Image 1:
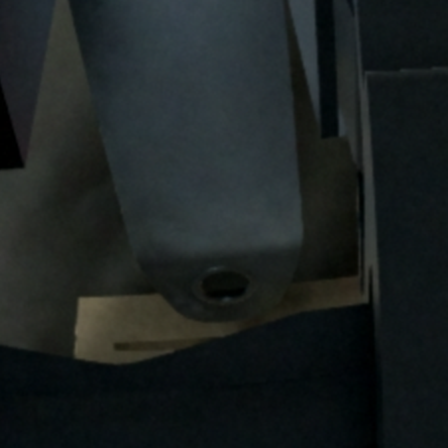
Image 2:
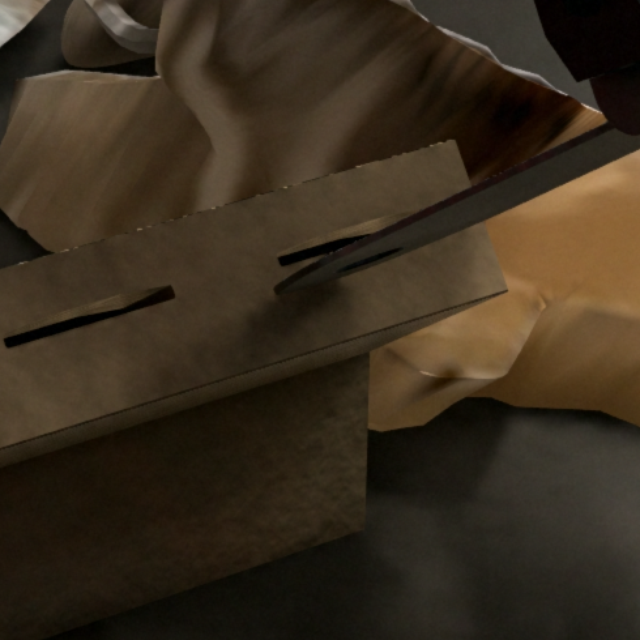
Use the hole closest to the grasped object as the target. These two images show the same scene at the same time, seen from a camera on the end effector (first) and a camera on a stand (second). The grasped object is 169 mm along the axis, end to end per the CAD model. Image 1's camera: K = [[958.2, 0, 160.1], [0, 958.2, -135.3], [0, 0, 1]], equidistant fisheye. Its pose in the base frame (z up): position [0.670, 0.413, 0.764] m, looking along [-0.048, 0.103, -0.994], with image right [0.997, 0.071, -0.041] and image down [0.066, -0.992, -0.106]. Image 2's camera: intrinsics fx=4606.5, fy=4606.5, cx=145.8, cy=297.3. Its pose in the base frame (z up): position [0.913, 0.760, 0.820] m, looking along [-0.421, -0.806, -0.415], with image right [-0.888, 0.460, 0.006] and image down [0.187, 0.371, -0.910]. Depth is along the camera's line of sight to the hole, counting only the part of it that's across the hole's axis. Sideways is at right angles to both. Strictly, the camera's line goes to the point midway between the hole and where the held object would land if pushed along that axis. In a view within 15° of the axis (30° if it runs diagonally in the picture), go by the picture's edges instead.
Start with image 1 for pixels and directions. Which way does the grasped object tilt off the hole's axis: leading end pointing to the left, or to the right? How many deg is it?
3° right
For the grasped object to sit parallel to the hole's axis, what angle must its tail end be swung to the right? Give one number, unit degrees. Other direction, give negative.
+3
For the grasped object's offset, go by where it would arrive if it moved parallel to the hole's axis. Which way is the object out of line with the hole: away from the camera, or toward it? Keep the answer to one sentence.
It is out of line away from the camera.
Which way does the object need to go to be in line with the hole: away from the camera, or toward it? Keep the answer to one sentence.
It needs to go toward the camera.
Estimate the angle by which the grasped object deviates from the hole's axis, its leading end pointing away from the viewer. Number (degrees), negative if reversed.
0
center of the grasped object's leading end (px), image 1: (230, 319)
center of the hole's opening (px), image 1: (180, 344)
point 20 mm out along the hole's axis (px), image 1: (170, 275)
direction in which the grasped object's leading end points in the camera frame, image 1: [0.14, 0.87, 0.48]
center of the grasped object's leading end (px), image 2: (311, 282)
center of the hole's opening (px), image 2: (356, 234)
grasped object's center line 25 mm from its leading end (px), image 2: (441, 221)
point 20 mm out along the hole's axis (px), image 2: (453, 188)
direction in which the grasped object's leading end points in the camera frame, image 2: [-0.53, 0.26, 0.81]
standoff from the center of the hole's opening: 0.8 mm
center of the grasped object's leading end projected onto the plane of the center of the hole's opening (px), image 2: (308, 284)
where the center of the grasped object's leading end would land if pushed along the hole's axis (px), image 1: (231, 322)
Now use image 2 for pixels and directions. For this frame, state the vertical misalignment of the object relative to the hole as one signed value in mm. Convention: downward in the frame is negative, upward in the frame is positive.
-2.7 mm
